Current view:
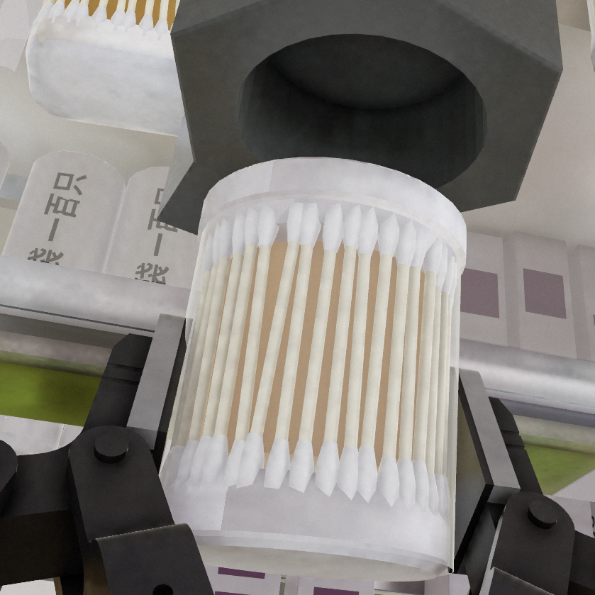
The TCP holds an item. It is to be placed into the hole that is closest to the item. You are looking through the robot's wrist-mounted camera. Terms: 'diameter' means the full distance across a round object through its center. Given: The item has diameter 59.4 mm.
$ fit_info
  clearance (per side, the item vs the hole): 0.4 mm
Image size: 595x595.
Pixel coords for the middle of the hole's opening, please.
(361, 127)
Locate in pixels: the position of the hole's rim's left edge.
(235, 115)
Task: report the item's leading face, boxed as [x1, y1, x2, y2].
[204, 154, 466, 278]
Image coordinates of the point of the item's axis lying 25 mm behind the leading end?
(323, 328)
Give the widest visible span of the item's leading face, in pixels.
263
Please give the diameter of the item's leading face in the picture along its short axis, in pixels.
122
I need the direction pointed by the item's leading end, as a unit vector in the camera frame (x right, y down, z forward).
[0.08, -0.87, 0.49]
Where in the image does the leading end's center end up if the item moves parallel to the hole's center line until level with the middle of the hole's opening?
(343, 141)
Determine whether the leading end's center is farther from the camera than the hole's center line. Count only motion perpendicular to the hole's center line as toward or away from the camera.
yes
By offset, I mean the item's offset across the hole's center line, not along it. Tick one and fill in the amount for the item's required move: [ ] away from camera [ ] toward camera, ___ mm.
Toward camera, 5.7 mm
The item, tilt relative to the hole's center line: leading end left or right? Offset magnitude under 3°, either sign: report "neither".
neither
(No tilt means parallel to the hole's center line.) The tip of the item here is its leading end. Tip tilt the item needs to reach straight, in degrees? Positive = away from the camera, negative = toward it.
+6°
